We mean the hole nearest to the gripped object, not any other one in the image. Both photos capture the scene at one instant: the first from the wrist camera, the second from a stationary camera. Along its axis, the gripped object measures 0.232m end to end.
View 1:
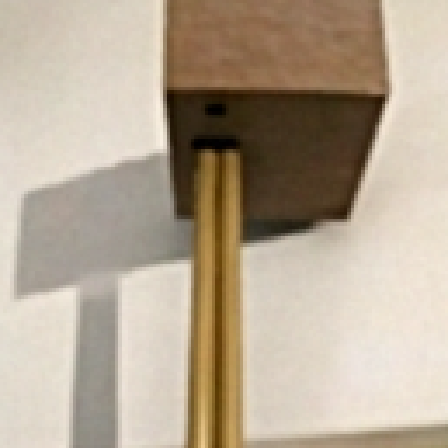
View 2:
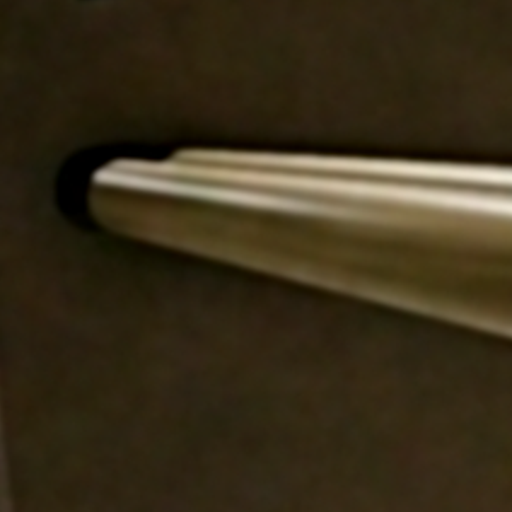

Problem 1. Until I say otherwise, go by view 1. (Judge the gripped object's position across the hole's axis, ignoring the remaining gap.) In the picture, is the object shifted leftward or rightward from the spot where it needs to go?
It's shifted rightward.
